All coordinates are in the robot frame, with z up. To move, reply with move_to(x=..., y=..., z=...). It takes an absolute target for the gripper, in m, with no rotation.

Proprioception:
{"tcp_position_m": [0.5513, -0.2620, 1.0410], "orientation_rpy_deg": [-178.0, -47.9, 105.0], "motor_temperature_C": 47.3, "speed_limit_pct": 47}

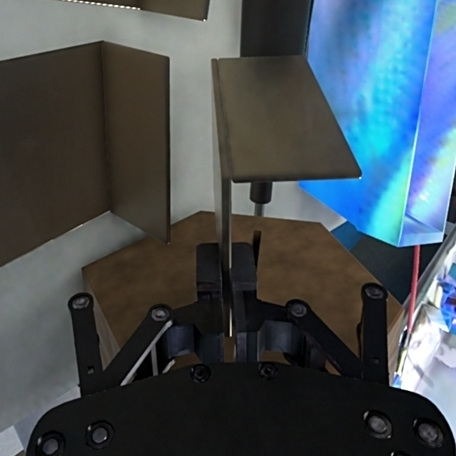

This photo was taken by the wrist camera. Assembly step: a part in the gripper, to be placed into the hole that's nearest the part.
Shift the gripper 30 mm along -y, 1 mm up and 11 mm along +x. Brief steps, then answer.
Now at [0.5513, -0.2620, 1.0410]
Move by [0.0110, -0.0300, 0.0010]
x: 0.5513 + 0.0110 = 0.5623
y: -0.2620 - 0.0300 = -0.2920
z: 1.0410 + 0.0010 = 1.0420
Answer: move_to(x=0.5623, y=-0.2920, z=1.0420)
